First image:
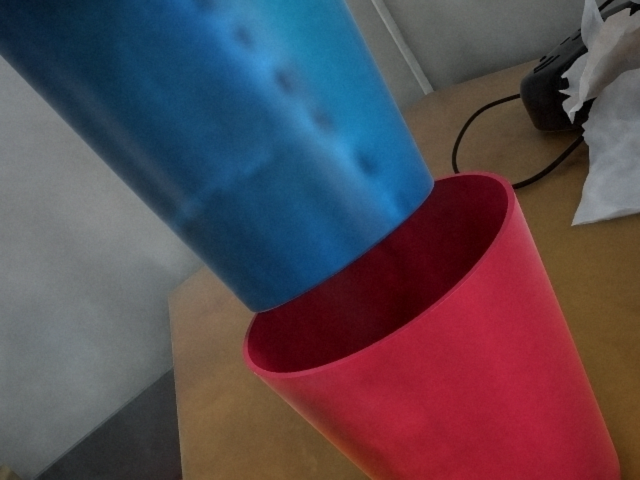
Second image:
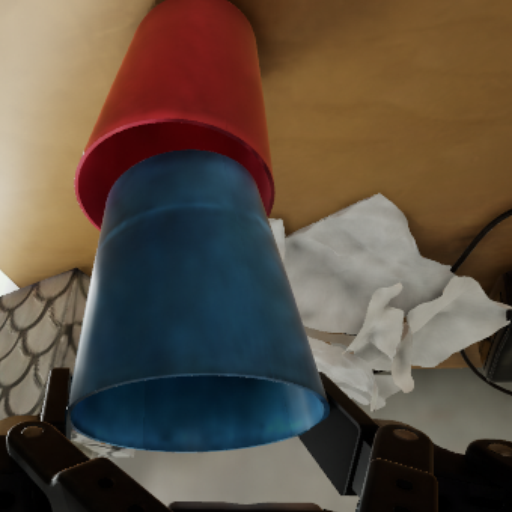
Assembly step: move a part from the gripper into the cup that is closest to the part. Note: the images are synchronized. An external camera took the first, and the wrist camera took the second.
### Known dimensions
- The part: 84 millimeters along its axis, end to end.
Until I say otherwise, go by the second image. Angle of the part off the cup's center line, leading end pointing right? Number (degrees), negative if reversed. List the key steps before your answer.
Leading end at (180, 208)
50 mm back along its center line: (187, 324)
If it were straight, that would be at (164, 325)
The difference has a component of 22.1 px right
At about 3.01 px/mm, that's 22.1 / 3.01 = 7.3 mm
Its back end leans asin(7.3 / 50) = 8° that way, so its leading end points left
So: -8
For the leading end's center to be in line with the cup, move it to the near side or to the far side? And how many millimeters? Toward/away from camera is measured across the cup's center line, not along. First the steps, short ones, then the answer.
The second image: leading end at (180, 208), cup at (171, 200)
The first image: leading end at (340, 244), cup at (366, 261)
Let g be the gap along the axis, d the offset away from the second image's camera, and s the offset to the right in the second image
s ≈ 4.0 mm
In the second image it looks 2.2 mm out along the axis: 0.76 g + 0.65 d - 0.01 s = 2.2
In the first image it looks -2.9 mm across the axis (right is positive): 0.98 d + 0.18 s = -2.9
Solving: g = 6.1 mm, d = -3.7 mm
So: 3.7 mm to the far side
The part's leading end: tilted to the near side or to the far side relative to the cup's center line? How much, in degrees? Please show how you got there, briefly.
If it were straight, the part would be seen about 50° from end-on
It's seen about 49° from end-on
Its back end leans 50 - 49 = 1° to the near side, so its leading end points to the far side
So: 1° to the far side
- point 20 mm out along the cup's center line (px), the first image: (321, 198)
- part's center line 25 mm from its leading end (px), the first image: (283, 164)
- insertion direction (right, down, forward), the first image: [0.56, 0.78, 0.28]
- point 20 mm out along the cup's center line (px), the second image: (164, 242)
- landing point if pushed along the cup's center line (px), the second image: (182, 195)
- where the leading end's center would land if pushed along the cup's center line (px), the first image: (353, 263)
